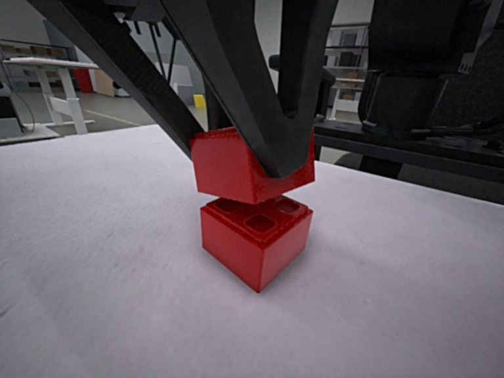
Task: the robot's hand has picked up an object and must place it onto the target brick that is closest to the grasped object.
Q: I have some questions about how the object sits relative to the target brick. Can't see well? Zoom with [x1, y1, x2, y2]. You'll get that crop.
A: [160, 100, 370, 310]
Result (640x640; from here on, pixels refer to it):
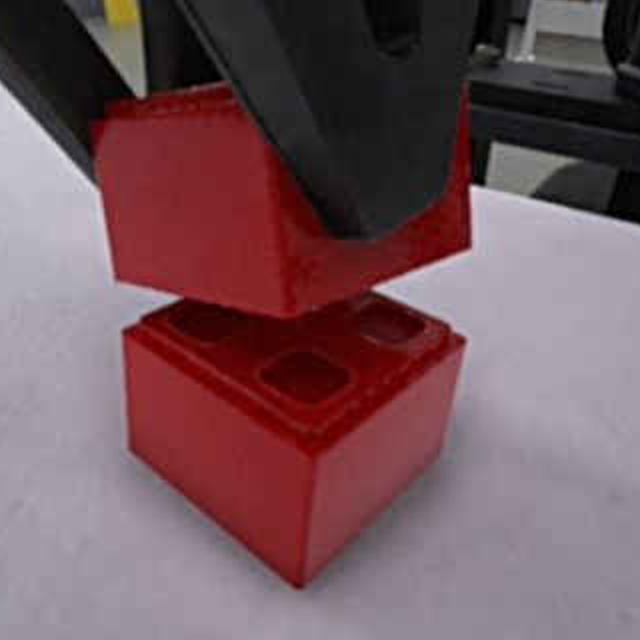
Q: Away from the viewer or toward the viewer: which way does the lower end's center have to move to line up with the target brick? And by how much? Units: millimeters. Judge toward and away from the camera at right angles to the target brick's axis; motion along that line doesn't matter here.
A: Toward, 2 mm
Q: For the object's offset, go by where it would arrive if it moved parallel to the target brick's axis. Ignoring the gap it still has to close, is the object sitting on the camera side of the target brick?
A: No
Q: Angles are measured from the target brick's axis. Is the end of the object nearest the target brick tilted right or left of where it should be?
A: right
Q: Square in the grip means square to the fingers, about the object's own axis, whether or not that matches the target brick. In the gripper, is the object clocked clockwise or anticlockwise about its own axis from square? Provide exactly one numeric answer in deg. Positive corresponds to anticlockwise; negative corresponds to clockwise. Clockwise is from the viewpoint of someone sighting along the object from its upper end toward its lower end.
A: 0
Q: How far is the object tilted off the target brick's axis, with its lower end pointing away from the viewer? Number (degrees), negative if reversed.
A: -14
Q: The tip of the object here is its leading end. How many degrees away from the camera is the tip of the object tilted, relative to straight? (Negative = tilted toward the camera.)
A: -14°
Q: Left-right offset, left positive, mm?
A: 1 mm
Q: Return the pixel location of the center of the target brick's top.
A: (298, 321)
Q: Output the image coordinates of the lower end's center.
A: (290, 265)
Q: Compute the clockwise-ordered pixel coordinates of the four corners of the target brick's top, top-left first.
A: (131, 316), (288, 249), (459, 325), (313, 433)
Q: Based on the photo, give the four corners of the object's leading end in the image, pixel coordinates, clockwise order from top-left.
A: (112, 281), (293, 233), (475, 248), (286, 321)
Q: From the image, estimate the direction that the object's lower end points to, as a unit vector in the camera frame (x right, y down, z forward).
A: [0.10, 0.97, 0.23]
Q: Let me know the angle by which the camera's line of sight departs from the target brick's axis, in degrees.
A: 58°
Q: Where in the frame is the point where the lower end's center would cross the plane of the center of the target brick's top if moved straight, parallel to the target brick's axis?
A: (287, 313)
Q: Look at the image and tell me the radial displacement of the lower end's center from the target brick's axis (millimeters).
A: 2 mm
